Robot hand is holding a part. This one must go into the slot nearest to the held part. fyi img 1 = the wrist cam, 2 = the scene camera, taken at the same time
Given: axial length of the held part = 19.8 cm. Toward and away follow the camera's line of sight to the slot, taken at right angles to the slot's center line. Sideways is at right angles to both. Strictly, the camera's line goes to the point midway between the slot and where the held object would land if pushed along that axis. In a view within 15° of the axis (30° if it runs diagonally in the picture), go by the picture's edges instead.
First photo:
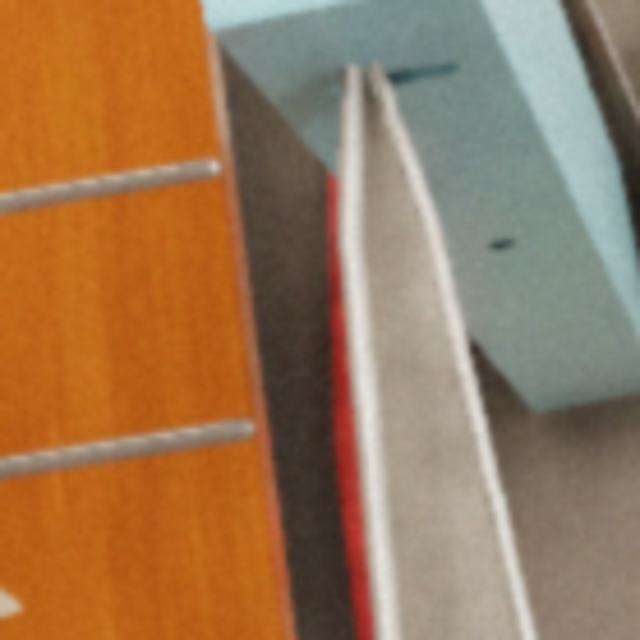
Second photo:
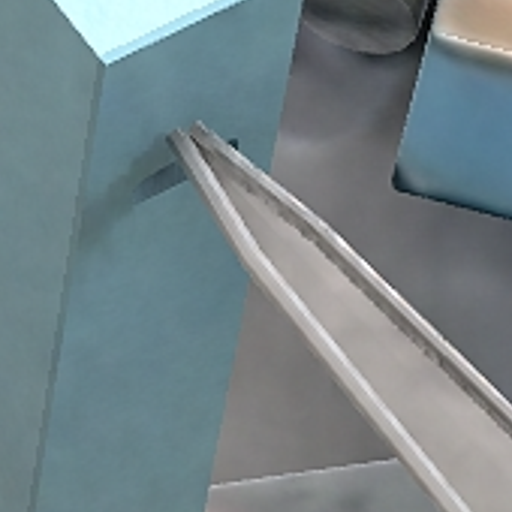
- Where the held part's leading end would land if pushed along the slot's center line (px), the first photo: (359, 59)
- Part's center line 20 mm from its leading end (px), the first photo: (410, 371)
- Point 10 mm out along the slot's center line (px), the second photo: (272, 276)
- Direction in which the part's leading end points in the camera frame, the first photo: [-0.16, -0.89, 0.43]
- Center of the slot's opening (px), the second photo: (186, 167)
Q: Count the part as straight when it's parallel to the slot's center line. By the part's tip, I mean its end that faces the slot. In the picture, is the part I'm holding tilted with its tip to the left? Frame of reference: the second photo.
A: Yes
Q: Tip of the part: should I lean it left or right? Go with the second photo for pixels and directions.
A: Right.
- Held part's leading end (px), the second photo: (182, 131)
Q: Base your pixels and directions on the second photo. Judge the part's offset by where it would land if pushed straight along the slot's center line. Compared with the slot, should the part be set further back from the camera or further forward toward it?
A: Further back
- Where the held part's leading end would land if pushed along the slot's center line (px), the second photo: (178, 126)
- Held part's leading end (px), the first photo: (360, 66)
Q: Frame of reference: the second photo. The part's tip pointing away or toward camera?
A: away
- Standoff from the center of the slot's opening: 0 mm
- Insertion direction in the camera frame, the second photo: [-0.55, -0.72, 0.42]
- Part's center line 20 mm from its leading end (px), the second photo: (365, 330)
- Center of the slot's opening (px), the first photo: (394, 78)
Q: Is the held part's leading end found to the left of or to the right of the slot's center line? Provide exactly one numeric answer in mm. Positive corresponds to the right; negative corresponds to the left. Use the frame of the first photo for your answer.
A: -2
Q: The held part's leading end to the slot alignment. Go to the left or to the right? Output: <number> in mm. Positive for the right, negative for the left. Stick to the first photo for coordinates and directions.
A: 2
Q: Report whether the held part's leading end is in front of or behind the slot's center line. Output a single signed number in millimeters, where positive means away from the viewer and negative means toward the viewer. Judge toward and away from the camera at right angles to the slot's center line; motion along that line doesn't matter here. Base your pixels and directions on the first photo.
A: -5
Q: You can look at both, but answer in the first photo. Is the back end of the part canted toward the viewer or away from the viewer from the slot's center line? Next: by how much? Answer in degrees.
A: Toward, 6°
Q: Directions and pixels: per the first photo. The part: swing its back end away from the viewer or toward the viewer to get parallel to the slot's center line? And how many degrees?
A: Away, 6°
